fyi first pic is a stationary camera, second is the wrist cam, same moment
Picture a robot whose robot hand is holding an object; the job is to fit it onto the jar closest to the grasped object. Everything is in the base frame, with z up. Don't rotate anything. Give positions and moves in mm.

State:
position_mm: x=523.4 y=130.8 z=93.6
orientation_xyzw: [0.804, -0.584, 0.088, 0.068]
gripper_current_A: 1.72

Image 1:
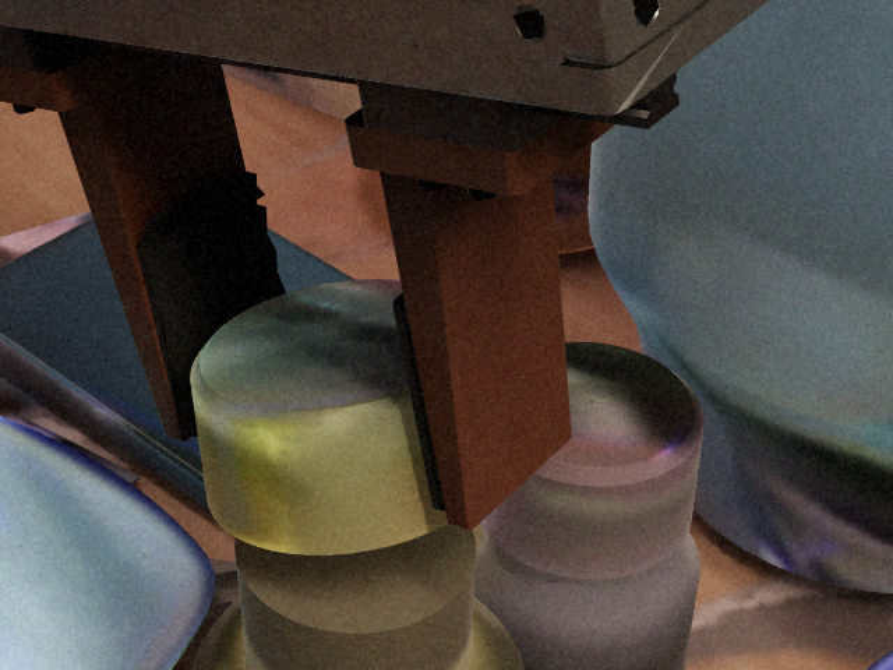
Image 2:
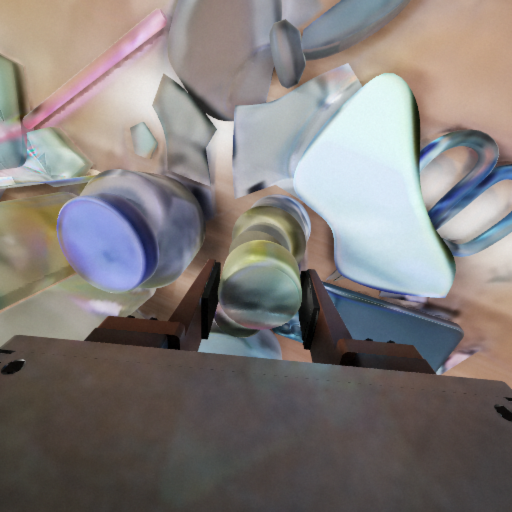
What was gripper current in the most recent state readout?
1.72 A
